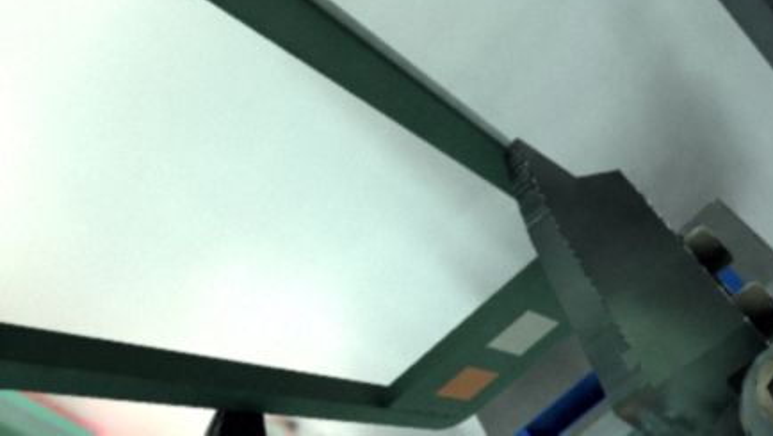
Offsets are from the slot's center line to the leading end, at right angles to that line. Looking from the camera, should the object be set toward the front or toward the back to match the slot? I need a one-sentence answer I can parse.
It should be set toward the front.
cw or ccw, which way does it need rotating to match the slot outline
ccw
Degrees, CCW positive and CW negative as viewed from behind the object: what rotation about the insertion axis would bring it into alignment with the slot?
2°
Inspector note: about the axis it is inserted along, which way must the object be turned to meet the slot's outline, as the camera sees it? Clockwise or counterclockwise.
counterclockwise
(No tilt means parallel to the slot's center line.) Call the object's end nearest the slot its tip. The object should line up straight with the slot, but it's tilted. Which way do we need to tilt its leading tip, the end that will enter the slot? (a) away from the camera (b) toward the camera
a
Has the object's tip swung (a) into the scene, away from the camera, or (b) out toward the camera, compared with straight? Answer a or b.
b
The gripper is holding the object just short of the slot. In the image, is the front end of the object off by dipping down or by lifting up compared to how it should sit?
down
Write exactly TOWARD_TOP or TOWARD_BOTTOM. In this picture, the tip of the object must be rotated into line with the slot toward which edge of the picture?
TOWARD_TOP
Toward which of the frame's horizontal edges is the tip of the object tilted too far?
Toward the bottom edge
